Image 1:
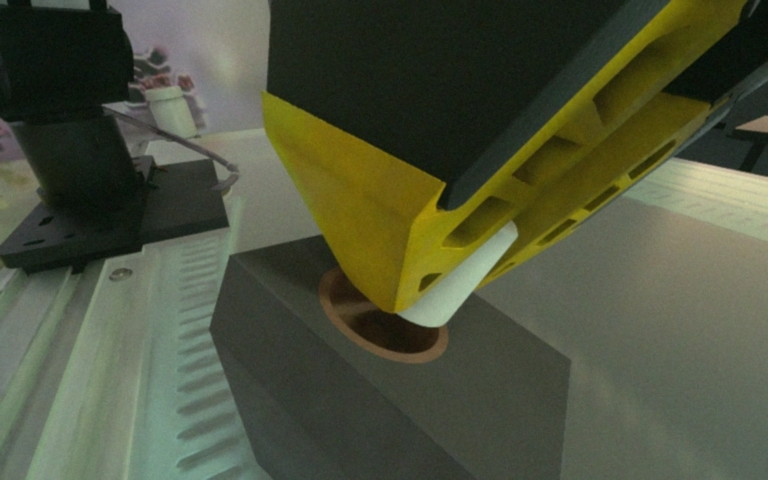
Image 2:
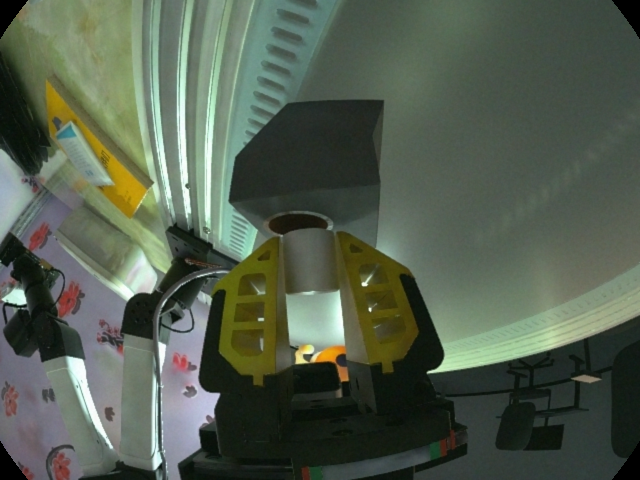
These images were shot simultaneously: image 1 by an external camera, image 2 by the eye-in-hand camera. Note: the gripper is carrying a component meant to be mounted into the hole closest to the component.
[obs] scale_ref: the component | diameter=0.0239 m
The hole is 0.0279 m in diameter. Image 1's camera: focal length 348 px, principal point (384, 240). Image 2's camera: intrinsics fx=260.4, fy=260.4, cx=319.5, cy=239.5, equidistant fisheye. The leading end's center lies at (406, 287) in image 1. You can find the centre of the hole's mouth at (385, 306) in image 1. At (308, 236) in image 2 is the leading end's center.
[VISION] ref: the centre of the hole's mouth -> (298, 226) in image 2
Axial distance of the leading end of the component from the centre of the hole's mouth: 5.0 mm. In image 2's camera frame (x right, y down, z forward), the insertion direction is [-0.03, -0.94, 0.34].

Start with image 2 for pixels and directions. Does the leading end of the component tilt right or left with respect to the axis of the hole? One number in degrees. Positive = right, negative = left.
-4
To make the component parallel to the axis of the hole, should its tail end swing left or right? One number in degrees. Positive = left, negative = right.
+4
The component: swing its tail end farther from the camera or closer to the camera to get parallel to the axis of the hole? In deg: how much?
5° closer
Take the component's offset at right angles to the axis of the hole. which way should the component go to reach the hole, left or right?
left
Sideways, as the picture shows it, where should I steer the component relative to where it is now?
Further left
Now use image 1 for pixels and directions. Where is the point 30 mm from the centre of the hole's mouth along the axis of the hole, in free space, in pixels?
(446, 194)
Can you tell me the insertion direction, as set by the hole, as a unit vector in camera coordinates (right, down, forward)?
[-0.40, 0.83, 0.39]
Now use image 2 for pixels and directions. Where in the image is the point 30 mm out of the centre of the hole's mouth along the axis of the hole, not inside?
(298, 290)
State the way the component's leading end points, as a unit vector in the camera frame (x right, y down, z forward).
[-0.09, -0.96, 0.25]
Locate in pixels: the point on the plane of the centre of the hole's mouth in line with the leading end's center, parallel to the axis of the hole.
(308, 226)
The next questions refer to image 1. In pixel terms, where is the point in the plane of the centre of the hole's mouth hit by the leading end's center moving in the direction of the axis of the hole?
(398, 303)
